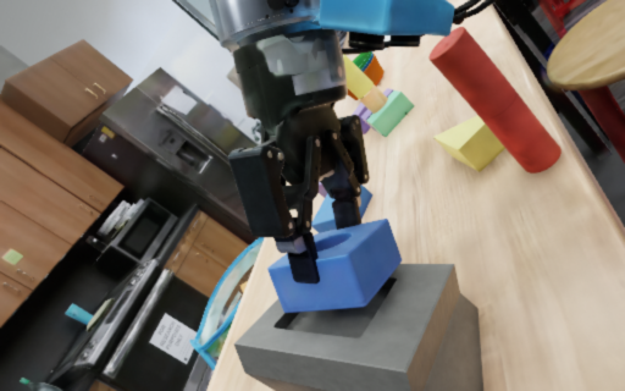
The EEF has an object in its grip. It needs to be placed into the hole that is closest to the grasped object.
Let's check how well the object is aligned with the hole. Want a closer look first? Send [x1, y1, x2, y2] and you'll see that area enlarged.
[200, 121, 470, 391]
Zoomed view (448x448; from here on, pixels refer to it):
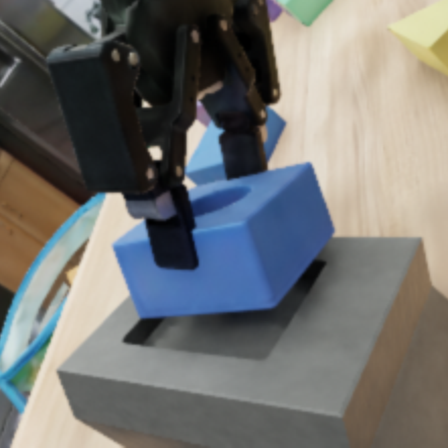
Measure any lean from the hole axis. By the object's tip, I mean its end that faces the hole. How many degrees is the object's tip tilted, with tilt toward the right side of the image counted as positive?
4°
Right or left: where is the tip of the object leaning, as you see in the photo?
right
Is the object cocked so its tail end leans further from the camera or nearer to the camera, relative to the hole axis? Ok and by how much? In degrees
9 degrees further
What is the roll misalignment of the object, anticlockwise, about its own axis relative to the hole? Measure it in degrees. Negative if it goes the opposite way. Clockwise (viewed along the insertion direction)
0
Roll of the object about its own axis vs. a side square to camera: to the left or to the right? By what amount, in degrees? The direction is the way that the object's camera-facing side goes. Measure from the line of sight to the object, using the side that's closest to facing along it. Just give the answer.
36 degrees left
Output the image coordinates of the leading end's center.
(239, 274)
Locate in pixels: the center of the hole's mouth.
(226, 300)
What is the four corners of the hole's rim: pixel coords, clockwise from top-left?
(197, 256), (328, 260), (265, 361), (118, 343)
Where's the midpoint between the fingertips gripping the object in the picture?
(223, 243)
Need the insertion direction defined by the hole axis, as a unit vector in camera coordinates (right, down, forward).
[0.27, 0.92, 0.27]
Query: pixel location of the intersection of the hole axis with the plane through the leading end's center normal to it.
(220, 282)
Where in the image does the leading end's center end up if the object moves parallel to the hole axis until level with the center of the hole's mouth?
(245, 292)
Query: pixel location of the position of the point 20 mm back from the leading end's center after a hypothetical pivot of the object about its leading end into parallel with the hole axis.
(229, 237)
